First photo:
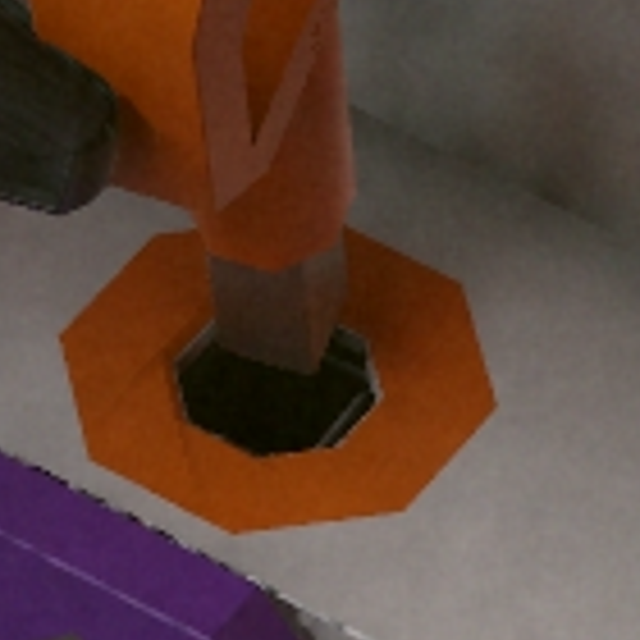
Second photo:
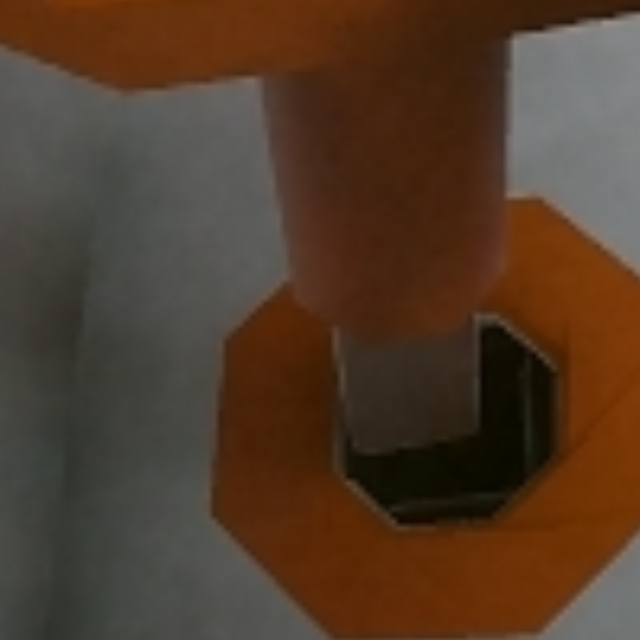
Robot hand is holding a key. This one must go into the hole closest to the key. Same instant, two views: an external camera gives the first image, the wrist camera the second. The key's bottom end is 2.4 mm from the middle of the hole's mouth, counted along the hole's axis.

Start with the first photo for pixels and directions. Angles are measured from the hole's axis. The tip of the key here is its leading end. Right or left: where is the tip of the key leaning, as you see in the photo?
right

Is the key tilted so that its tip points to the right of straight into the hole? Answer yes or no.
yes

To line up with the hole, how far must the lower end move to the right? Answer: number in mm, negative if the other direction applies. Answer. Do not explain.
-1

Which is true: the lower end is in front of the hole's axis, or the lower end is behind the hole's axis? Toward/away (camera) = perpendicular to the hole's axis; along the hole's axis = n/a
behind

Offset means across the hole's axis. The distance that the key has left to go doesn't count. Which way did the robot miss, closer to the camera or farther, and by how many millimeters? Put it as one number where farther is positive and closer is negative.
+2 mm

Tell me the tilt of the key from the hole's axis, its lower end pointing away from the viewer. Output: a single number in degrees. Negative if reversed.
15

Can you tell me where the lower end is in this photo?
[285, 335]

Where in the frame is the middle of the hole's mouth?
[277, 371]

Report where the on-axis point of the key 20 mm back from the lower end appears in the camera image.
[271, 211]

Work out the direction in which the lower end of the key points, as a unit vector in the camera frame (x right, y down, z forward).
[0.04, 0.44, 0.90]

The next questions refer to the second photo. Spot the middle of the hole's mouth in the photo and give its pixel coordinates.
[441, 414]

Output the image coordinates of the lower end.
[407, 408]

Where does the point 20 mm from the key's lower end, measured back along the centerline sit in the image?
[395, 267]

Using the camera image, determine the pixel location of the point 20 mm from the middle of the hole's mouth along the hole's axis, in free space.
[344, 302]

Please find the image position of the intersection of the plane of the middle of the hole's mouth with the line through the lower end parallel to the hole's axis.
[418, 420]

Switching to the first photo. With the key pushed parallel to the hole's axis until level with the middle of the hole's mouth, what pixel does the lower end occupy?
[285, 356]
